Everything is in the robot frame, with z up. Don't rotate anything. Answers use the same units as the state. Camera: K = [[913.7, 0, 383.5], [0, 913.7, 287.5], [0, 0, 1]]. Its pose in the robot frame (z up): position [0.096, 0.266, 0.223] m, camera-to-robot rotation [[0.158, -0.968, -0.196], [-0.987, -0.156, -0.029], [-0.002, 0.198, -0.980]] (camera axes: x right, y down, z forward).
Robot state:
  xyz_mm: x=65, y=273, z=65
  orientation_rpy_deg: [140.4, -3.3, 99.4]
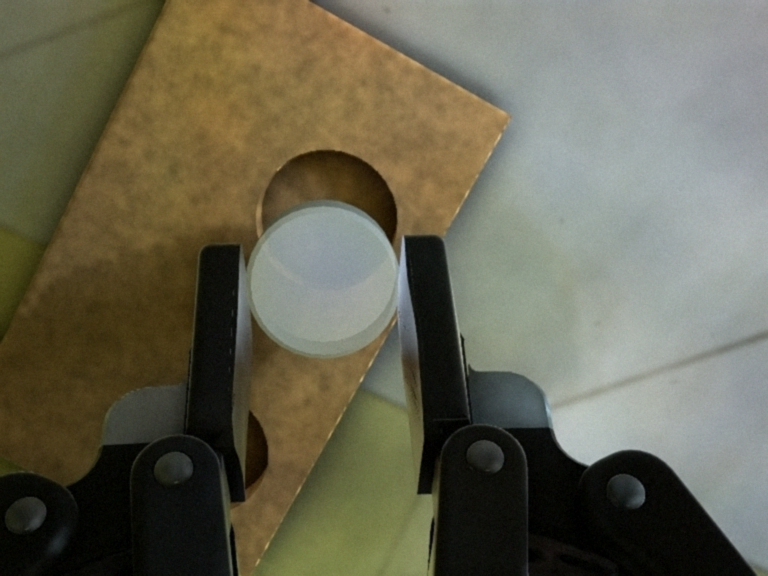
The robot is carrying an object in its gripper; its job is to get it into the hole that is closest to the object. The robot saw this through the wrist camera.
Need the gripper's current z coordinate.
65
